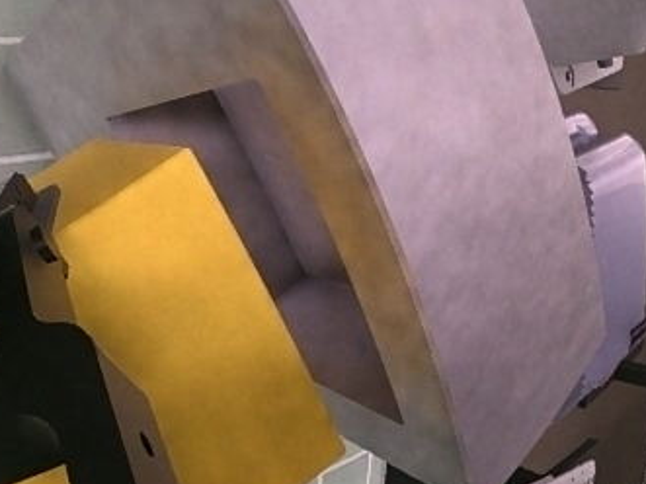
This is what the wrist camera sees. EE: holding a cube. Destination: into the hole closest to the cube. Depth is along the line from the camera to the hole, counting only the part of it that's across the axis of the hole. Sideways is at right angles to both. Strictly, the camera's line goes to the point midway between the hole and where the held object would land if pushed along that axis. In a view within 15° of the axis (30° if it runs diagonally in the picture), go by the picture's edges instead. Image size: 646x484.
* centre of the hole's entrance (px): [238, 250]
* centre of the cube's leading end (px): [209, 276]
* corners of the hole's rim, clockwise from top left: [105, 118], [256, 77], [409, 428], [228, 338]
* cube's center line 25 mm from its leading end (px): [114, 340]
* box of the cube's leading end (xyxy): [95, 137, 351, 454]
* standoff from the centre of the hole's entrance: 0.0066 m
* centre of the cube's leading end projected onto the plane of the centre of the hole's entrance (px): [231, 259]
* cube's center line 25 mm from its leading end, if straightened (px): [116, 342]
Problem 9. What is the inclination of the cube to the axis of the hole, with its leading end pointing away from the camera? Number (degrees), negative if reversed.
-6.2
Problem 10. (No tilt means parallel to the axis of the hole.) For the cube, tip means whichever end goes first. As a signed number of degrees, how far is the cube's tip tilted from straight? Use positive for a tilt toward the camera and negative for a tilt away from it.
+6.2°
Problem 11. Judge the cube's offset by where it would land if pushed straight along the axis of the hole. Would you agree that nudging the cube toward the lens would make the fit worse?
No
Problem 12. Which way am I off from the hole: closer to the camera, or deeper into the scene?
Deeper into the scene.
